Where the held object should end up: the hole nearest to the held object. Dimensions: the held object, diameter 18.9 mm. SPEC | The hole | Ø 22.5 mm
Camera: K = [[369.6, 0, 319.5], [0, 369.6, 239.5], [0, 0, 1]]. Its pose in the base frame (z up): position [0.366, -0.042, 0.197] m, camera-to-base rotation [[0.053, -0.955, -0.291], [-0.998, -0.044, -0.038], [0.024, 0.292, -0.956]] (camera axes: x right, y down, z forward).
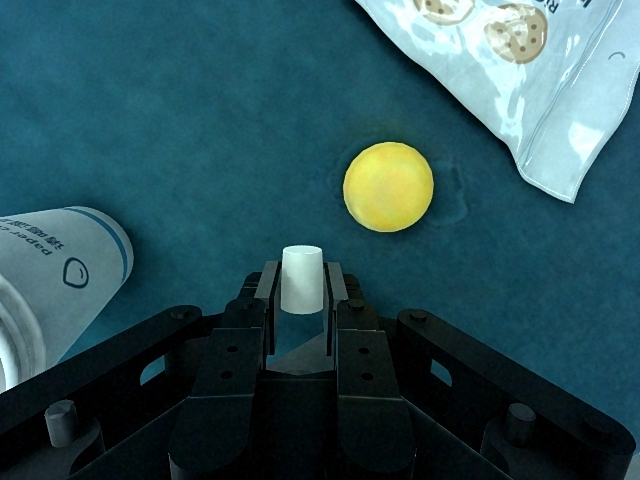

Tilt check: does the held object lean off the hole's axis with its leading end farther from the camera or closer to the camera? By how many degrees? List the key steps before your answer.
If it were straight, the held object would be seen about 63° from end-on
It's seen about 69° from end-on
Its tail end leans 69 - 63 = 6° farther from the camera, so its leading end points closer to the camera
Answer: Closer, 6°

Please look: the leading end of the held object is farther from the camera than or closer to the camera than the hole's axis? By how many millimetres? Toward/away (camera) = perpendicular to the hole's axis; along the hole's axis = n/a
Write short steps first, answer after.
Leading end at (301,305), hole at (301,387)
Gap along the axis ≈ 30.3 mm
Pushed straight in, it lands at (291,366)
Its miss has a component of 18.3 px farther from the camera
Scale that way ≈ 1.5 px/mm
Offset = 18.3 / 1.5 = 12.2 mm
Answer: Farther, 12.2 mm

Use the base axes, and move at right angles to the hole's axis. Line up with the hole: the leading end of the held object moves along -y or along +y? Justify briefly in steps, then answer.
Move right ≈ 5.8 mm, along [-0.12, -0.99, 0.08]
Move farther from the camera ≈ -12.2 mm, along [-0.01, -0.08, -1.00]
y: 5.8 × -0.99 + -12.2 × -0.08 = -4.8 mm
Answer: -y

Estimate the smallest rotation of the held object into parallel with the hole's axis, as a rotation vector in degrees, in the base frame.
[-1, -6, -8]

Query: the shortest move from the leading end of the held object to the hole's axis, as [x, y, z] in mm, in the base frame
[-0.6, -4.8, 12.6]

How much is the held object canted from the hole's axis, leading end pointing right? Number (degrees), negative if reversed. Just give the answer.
9

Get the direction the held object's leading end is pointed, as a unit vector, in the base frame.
[-0.99, -0.03, 0.10]

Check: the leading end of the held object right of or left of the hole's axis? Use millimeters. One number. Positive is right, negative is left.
-5.8
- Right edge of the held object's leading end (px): (324,306)
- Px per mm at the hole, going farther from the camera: 1.6
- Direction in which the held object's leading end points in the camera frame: [-0.02, 0.98, 0.19]
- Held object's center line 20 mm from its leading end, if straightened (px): (309,261)
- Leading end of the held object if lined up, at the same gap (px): (313,322)
